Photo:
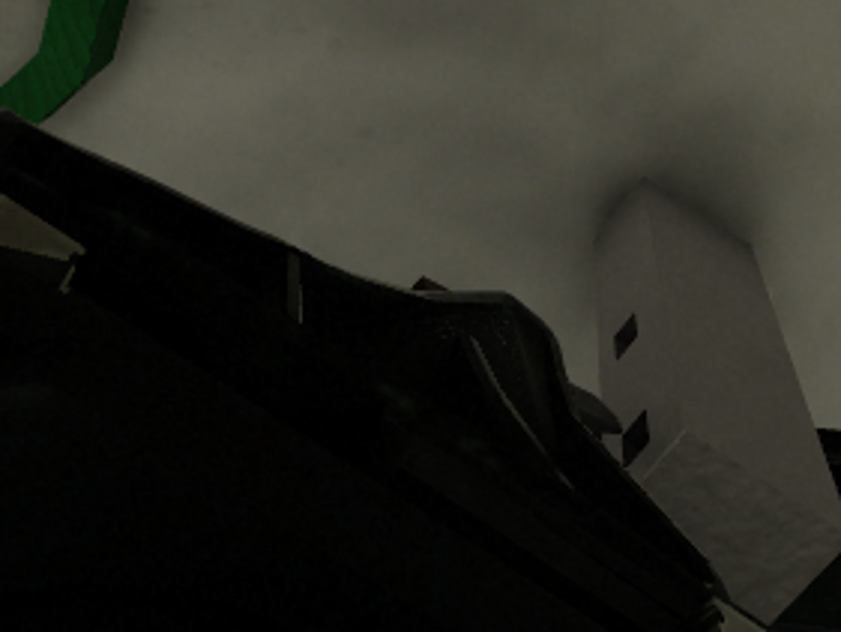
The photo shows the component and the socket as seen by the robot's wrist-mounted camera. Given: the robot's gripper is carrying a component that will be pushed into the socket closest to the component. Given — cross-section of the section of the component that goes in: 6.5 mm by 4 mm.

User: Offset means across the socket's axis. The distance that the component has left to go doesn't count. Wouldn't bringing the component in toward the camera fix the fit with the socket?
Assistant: No

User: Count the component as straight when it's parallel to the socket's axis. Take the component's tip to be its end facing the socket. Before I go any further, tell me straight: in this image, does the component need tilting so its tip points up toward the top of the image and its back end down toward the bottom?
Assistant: No

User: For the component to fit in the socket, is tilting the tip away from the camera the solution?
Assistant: No

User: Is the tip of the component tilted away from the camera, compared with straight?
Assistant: Yes
